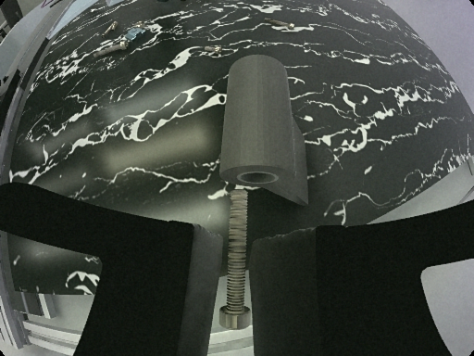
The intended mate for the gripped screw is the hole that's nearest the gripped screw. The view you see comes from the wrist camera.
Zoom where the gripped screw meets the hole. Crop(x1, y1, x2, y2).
crop(180, 150, 310, 280)
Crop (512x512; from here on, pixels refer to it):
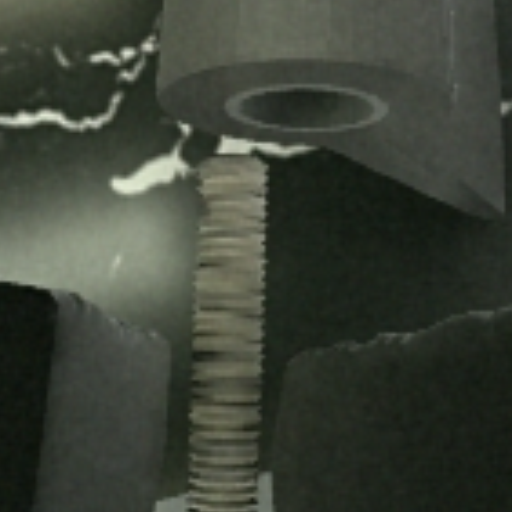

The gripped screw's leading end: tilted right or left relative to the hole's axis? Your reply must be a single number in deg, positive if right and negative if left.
-1

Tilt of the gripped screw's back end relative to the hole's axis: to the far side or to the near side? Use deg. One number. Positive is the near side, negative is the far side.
2

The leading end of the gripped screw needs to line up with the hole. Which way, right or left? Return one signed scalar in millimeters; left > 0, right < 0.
-6.1

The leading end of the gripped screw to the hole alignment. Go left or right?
Right

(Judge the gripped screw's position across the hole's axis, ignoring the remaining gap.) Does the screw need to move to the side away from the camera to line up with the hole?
No
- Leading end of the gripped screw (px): (233, 159)
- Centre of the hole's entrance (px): (306, 110)
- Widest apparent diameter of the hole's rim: 139 px
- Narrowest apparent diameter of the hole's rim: 39 px
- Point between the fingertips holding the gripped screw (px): (226, 366)
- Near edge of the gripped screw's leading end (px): (231, 150)
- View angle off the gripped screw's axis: 76°
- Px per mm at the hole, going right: 11.7
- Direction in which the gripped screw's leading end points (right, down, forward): [0.03, -0.95, 0.31]
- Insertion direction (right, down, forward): [0.05, -0.96, 0.28]
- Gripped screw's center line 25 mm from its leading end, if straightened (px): (218, 453)
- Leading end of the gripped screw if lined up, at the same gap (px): (305, 157)
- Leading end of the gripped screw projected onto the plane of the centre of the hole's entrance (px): (235, 114)
